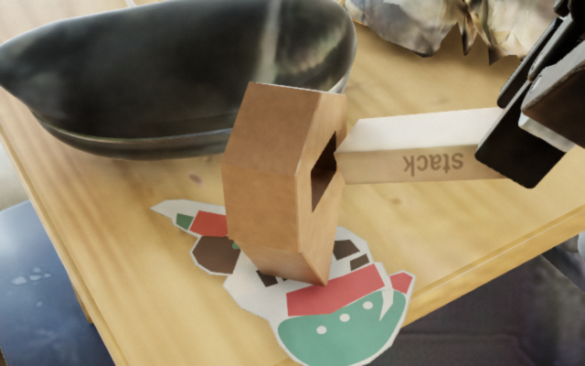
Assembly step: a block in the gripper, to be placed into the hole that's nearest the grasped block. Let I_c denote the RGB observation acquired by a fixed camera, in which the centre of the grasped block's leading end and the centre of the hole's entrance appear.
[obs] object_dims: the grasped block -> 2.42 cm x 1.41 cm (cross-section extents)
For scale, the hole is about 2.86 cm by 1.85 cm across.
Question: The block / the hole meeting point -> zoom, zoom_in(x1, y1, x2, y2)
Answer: zoom_in(240, 10, 530, 300)
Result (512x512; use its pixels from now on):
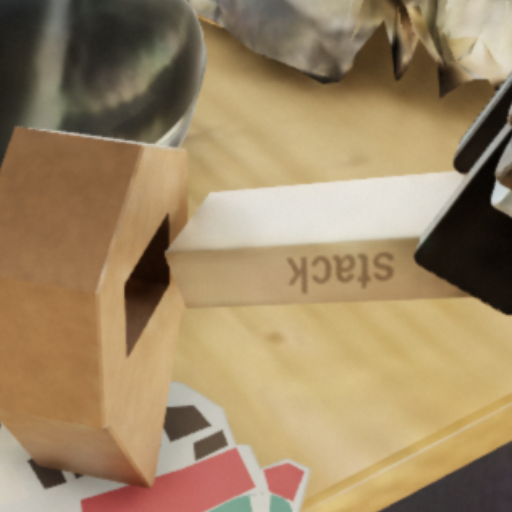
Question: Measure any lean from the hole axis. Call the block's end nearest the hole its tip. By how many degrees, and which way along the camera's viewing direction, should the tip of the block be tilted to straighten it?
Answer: 17.4° toward the camera
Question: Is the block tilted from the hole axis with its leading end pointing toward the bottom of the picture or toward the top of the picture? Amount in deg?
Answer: 10.8° down
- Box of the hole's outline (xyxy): [124, 210, 169, 360]
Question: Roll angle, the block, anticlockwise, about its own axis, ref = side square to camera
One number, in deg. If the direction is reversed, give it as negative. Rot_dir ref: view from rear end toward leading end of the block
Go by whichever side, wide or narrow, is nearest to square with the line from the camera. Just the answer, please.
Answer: 31.6
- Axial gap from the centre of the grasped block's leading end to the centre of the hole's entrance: 6.0 mm
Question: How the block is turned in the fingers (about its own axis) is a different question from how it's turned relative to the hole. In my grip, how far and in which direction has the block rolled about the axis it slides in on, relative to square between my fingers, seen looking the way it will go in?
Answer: 6.2° clockwise
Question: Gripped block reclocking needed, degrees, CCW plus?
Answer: +6.2°
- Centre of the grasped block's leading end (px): [197, 249]
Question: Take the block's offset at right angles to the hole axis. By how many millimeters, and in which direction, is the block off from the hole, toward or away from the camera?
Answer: 12.2 mm away from the camera
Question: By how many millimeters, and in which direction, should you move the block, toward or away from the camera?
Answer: 12.2 mm toward the camera
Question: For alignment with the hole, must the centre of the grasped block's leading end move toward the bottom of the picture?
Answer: Yes
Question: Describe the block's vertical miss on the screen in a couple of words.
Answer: Too far up
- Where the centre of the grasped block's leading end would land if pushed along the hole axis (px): [170, 245]
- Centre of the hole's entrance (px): [148, 284]
